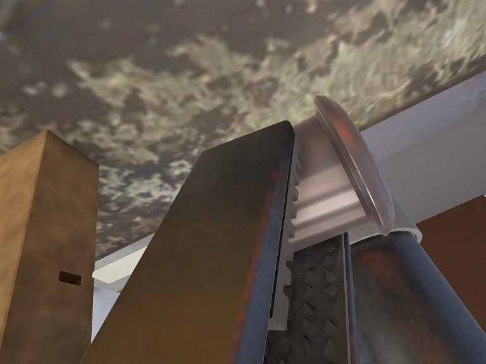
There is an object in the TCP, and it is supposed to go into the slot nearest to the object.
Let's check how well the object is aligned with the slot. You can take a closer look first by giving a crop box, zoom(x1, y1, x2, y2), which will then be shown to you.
zoom(50, 220, 170, 340)
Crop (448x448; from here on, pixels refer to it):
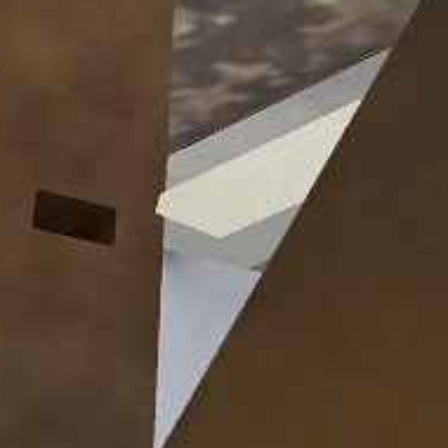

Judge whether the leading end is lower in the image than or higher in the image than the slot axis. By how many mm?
Lower, 4 mm

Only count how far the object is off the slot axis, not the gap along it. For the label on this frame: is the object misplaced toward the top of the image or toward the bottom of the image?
Bottom

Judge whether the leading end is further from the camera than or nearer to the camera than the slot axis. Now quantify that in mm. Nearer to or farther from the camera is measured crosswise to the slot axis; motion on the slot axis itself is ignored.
0 mm

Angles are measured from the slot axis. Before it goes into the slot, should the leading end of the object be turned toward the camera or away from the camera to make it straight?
toward

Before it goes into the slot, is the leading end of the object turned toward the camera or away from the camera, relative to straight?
away

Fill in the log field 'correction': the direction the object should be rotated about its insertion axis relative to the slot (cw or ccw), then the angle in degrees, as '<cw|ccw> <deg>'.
ccw 10
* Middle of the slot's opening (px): [76, 218]
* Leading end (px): [190, 216]
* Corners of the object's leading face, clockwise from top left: [159, 192], [224, 219], [219, 239], [153, 213]
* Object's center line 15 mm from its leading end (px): [310, 161]
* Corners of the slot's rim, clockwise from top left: [36, 188], [117, 209], [114, 246], [31, 228]
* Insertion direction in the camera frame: [-0.89, 0.42, 0.15]
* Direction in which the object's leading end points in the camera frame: [-0.86, 0.43, 0.29]
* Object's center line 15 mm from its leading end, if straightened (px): [326, 154]
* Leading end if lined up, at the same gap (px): [174, 172]
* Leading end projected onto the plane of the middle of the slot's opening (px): [91, 261]
